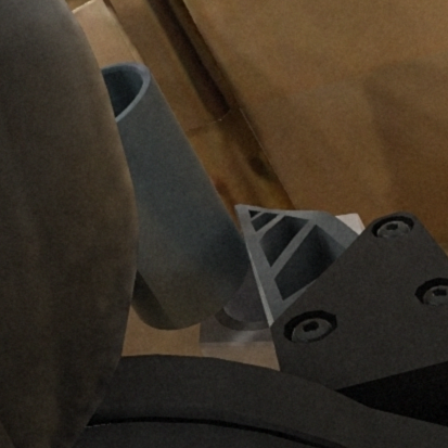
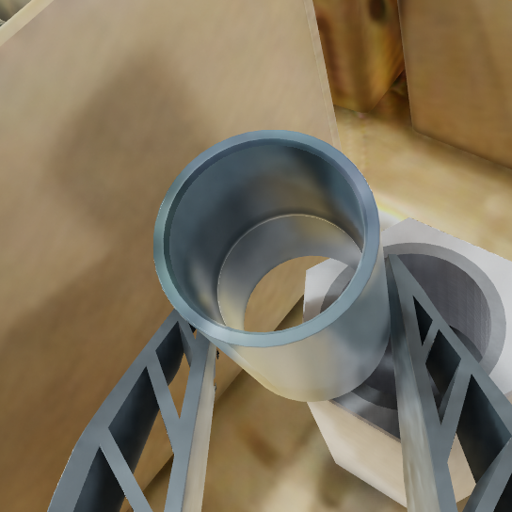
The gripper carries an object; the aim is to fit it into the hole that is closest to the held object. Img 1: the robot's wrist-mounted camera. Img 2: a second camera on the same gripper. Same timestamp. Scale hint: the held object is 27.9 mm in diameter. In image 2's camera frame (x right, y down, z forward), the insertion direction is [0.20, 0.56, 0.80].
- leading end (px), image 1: (190,276)
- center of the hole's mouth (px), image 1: (281,274)
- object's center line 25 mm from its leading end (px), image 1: (139,193)
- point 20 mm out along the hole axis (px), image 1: (240,201)
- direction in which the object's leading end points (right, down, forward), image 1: [0.41, 0.81, 0.42]
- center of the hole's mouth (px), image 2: (410,321)
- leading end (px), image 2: (311,321)
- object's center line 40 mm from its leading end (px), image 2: (274,252)
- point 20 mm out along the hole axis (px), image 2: (402,268)
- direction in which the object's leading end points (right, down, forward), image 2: [0.15, 0.36, 0.92]
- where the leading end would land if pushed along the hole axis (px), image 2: (321,349)
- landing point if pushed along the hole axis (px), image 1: (215,318)
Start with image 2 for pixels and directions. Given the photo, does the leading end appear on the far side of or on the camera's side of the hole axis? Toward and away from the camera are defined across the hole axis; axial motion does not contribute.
camera's side
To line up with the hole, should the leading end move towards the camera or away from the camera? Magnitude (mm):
away, 1.2 mm
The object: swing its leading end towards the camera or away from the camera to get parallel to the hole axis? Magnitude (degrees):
towards, 14°
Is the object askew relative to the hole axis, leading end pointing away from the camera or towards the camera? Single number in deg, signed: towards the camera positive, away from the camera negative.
-14
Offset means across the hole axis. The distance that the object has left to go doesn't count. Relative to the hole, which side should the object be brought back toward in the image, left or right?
Right
